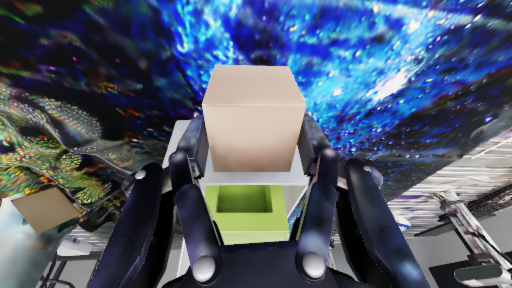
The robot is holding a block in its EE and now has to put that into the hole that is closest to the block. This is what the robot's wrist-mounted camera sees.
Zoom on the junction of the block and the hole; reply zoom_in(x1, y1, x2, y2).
zoom_in(170, 60, 360, 250)
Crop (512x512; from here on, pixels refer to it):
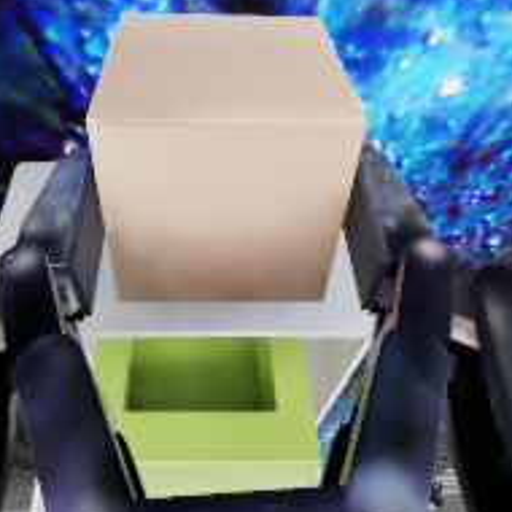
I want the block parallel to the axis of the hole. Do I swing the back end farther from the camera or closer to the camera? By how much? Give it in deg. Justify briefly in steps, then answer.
Leading end at x=219, y=231
50 mm back along its center line: x=223, y=90
If it were straight, that would be at x=242, y=104
The difference has a component of 12.7 px farther from the camera
At about 2.3 px/mm, that's 12.7 / 2.3 = 5.5 mm
Its back end leans asin(5.5 / 50) = 6° that way, so its leading end points closer to the camera
=> Closer, 6°
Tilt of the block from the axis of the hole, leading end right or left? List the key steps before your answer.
Leading end at x=219, y=231
50 mm back along its center line: x=223, y=90
If it were straight, that would be at x=242, y=104
The difference has a component of 21.6 px left
At about 3.92 px/mm, that's 21.6 / 3.92 = 5.5 mm
Its back end leans asin(5.5 / 50) = 6° that way, so its leading end points right
=> Right
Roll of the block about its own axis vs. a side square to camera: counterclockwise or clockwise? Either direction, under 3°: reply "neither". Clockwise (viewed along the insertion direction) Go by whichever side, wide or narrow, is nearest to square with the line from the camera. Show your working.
Across its leading end, its midline runs from x=129, y=231 to x=308, y=231
Square to the camera, that would run from x=129, y=228 to x=309, y=234
So it's rolled about 2° counterclockwise
=> neither
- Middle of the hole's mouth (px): x=200, y=340
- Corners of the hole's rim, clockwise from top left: x=134, y=278, x=263, y=282, x=277, y=411, x=122, y=411
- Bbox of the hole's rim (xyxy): [122, 278, 277, 411]
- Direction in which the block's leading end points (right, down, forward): [-0.04, 0.74, 0.67]
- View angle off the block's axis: 47°
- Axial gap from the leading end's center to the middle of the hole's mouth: 72.6 mm
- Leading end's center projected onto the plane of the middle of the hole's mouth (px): x=200, y=339
